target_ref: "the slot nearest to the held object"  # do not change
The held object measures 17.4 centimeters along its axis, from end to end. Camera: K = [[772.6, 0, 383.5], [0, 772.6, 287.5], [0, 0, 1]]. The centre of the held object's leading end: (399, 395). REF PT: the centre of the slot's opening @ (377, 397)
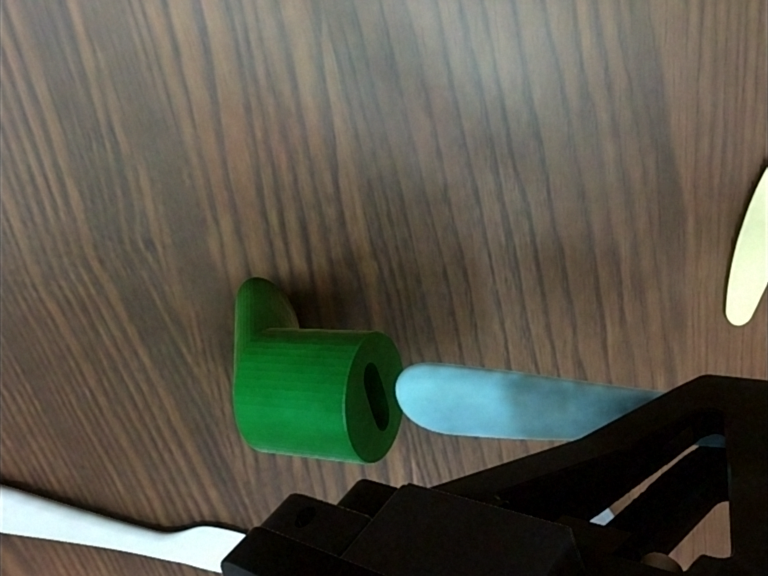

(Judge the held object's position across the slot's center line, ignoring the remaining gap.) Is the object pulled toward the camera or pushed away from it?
pulled
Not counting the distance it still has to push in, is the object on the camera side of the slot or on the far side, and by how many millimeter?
On the camera side, 11.0 mm.
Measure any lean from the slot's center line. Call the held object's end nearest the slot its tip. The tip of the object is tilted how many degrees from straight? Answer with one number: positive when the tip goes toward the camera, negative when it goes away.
-8°
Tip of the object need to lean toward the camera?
Yes
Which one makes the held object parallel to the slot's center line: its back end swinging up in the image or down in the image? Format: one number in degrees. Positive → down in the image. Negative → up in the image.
-1
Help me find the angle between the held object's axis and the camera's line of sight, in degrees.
57°
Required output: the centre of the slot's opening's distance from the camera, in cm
22.9 cm
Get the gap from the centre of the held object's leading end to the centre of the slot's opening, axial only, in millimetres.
12.5 mm
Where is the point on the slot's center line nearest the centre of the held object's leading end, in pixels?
(415, 400)
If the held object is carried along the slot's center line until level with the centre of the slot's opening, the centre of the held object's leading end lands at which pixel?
(359, 392)
